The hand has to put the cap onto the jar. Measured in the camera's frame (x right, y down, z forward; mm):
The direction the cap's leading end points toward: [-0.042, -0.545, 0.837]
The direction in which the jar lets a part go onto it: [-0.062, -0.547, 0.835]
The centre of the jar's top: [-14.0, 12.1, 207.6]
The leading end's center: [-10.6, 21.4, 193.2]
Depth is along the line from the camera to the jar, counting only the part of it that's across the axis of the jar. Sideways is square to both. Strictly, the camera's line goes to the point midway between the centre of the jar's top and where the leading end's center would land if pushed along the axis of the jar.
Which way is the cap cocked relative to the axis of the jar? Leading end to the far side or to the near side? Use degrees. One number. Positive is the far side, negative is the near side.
+0.1
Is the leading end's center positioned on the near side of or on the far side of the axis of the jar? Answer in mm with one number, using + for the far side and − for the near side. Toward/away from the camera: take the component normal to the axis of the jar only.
0
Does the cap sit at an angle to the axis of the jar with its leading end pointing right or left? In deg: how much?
right, 1.1°
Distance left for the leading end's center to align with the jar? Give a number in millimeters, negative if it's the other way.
+2
